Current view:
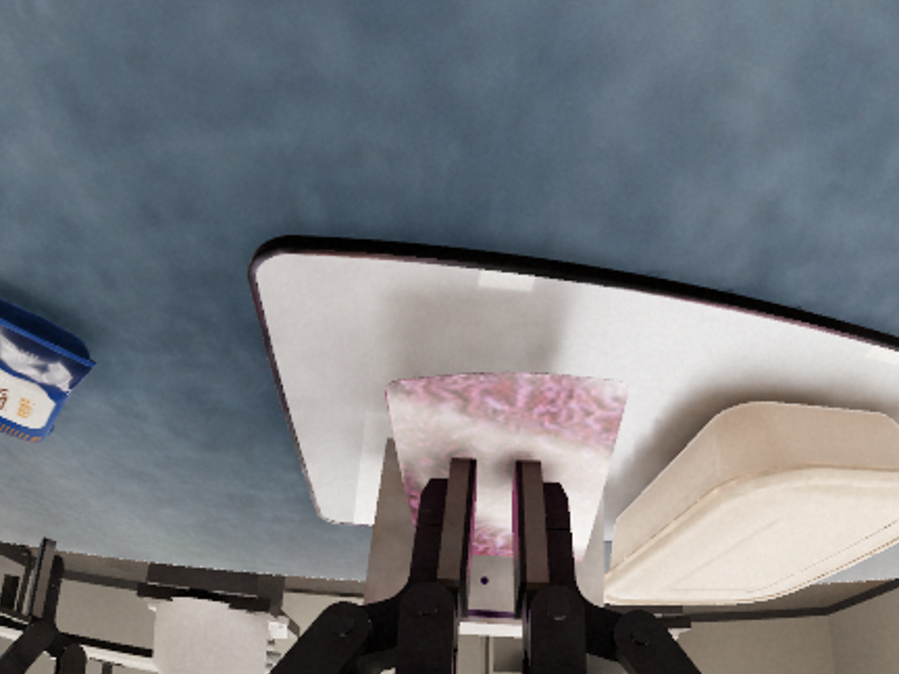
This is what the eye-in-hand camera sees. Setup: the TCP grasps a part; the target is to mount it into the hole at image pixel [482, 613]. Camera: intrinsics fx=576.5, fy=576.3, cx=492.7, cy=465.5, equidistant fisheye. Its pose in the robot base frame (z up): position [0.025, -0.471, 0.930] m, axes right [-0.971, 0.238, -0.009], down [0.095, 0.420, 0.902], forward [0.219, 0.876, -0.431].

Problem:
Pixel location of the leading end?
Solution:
[500, 556]
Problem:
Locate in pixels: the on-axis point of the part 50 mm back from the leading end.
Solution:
[504, 473]
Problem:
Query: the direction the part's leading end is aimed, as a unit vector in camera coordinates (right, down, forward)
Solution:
[-0.01, 0.60, 0.80]
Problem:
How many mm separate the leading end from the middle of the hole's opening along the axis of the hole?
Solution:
Unclear from nearly end-on: roughly 2 to 25 mm. A look from the side would settle it.
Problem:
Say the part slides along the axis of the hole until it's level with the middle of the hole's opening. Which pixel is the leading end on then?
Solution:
[500, 572]
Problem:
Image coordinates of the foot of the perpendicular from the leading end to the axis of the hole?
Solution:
[481, 601]
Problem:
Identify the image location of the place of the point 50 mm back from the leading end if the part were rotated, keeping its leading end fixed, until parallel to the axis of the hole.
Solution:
[502, 504]
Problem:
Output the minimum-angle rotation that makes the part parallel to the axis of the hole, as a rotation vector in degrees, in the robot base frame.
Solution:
[-11, 3, 0]
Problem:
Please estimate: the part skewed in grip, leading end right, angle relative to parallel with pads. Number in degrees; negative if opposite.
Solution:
+1
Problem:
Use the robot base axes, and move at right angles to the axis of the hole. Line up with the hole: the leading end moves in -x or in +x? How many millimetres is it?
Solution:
+x, 6.4 mm
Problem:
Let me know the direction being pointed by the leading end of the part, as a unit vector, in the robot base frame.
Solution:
[0.24, 0.95, 0.19]
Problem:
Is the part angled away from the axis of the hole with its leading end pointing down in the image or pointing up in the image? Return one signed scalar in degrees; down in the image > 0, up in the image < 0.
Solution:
+11
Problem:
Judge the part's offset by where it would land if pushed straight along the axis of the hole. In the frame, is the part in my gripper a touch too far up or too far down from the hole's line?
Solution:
up
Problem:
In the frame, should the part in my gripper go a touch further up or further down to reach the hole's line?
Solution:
down
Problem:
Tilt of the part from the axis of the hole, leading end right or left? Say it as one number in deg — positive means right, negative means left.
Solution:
-1
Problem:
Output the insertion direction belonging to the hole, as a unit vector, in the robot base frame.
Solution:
[0.24, 0.97, 0.00]
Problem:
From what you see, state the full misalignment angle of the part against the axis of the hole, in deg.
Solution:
11°
